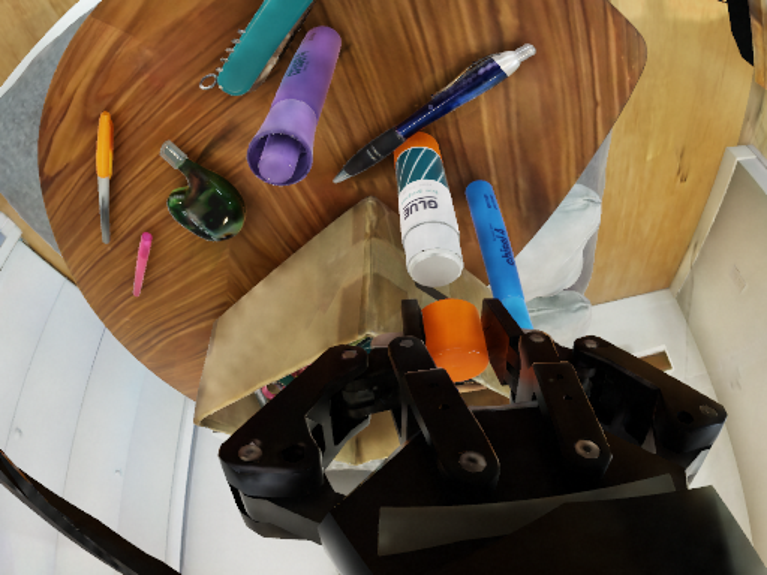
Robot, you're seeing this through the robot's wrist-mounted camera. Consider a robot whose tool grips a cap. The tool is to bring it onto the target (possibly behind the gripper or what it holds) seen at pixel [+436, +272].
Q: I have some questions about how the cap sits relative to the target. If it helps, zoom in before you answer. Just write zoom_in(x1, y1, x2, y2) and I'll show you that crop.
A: zoom_in(360, 250, 520, 410)
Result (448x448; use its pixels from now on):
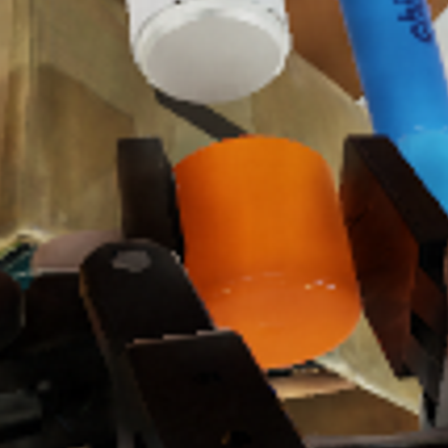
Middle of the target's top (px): (215,62)
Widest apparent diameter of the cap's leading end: 175 px
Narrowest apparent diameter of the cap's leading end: 103 px
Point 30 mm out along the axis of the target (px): (236,229)
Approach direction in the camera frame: [-0.02, -0.79, 0.62]
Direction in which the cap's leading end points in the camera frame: [-0.01, -0.75, 0.66]
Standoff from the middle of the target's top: 15 mm
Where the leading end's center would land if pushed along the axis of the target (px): (237,116)
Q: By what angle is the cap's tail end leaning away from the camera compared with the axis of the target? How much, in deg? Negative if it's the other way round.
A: -4
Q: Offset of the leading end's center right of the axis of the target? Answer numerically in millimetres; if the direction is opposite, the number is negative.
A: 2
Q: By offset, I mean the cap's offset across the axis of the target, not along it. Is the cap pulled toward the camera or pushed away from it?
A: pushed
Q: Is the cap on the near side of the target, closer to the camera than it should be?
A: No
